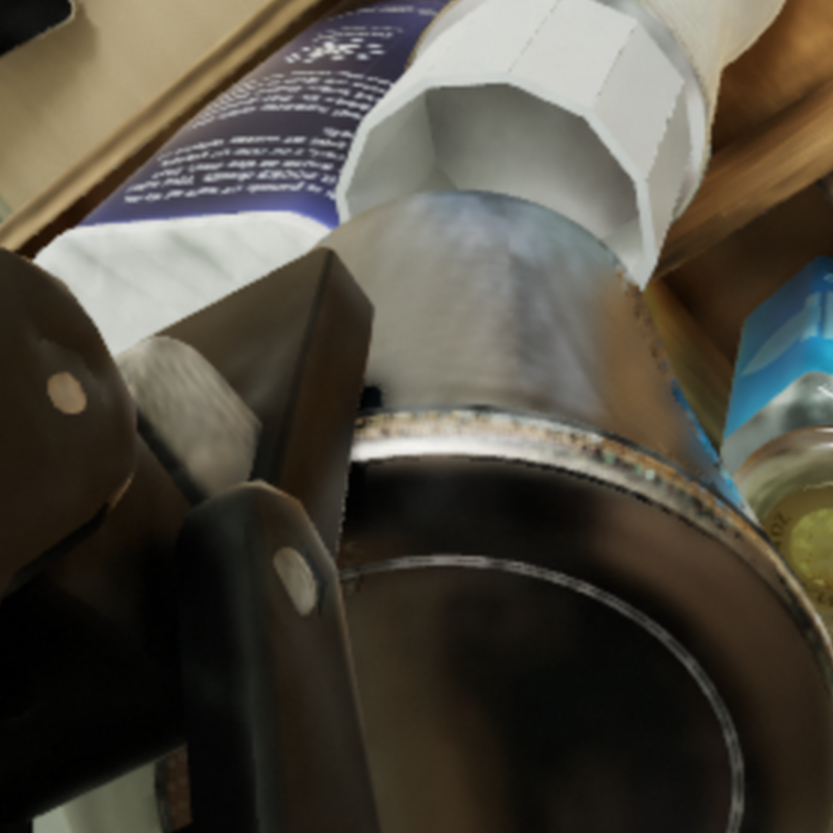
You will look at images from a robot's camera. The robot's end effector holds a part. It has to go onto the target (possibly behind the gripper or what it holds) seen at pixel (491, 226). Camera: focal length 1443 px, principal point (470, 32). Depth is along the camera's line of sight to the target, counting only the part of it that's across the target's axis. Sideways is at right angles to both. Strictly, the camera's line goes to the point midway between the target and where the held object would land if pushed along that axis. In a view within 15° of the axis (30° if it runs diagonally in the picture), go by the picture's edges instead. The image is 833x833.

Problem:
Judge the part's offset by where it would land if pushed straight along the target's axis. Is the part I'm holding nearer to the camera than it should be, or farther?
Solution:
It's farther than it should be.
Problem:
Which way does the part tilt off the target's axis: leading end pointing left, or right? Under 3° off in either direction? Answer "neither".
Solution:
Left
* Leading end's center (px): (461, 368)
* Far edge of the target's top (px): (426, 347)
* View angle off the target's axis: 30°
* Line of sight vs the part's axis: 32°
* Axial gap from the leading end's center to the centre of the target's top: 13.8 mm
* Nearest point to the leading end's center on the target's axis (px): (462, 277)
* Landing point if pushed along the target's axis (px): (490, 312)
